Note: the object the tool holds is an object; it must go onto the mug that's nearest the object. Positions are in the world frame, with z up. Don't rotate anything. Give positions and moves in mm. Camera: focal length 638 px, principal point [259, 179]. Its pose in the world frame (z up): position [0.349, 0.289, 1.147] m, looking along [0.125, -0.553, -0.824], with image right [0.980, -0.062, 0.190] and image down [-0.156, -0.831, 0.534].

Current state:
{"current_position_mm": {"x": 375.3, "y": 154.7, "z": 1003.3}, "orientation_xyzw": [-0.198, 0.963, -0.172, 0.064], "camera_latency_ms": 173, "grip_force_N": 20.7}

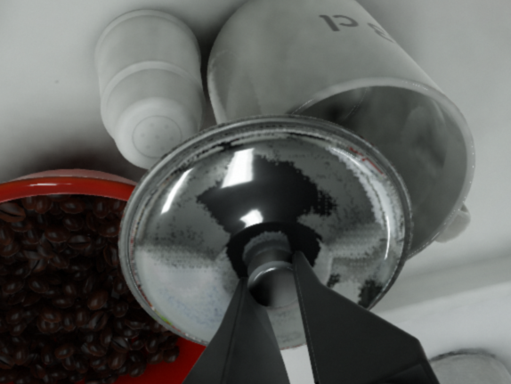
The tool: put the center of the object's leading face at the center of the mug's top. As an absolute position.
{"x": 409.3, "y": 164.5, "z": 995.4}

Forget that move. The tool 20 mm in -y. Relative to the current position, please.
{"x": 0.0, "y": -20.0, "z": 0.0}
